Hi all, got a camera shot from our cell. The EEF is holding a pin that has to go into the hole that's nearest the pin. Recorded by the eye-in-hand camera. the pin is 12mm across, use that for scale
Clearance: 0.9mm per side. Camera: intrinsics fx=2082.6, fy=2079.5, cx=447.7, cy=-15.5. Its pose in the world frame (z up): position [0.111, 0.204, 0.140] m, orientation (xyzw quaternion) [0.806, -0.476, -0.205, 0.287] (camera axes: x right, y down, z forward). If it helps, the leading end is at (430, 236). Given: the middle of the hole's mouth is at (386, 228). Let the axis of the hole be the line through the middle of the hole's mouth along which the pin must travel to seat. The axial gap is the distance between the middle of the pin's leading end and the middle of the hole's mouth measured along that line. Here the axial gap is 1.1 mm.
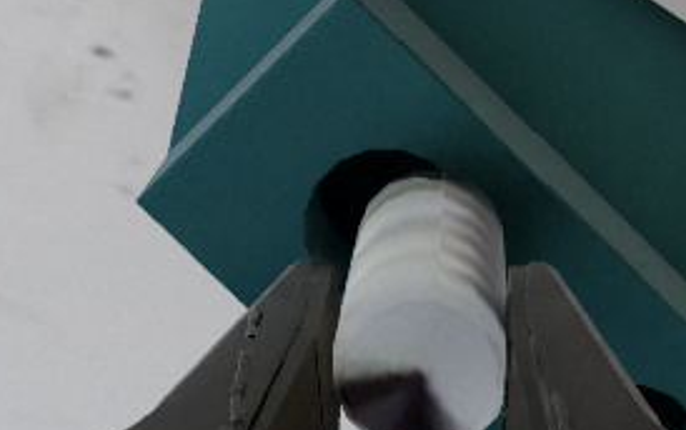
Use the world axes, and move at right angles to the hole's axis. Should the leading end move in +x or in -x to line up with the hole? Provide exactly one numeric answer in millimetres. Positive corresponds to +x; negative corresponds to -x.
-1.5
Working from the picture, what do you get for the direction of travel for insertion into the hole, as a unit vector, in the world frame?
[-0.50, -0.23, -0.84]
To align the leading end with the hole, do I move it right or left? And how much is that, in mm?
3.9 mm left
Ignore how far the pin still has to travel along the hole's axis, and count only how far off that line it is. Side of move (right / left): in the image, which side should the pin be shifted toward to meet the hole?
Left
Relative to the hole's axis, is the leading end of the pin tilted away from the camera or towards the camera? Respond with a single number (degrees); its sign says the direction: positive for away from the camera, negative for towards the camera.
1
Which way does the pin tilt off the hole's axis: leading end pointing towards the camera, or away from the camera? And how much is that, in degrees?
1° away
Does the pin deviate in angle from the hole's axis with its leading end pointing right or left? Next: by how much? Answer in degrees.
0°
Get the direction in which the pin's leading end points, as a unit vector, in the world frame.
[-0.51, -0.23, -0.83]
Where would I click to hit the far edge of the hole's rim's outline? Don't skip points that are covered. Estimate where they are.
(374, 308)
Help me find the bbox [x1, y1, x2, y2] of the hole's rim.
[304, 149, 468, 307]
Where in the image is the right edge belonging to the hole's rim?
(468, 241)
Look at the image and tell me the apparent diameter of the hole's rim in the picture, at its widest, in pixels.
166
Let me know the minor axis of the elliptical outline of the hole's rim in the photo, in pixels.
157
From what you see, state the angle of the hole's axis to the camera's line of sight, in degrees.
15
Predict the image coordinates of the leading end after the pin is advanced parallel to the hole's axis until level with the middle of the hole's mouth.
(431, 233)
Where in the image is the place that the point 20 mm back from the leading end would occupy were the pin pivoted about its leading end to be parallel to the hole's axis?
(423, 306)
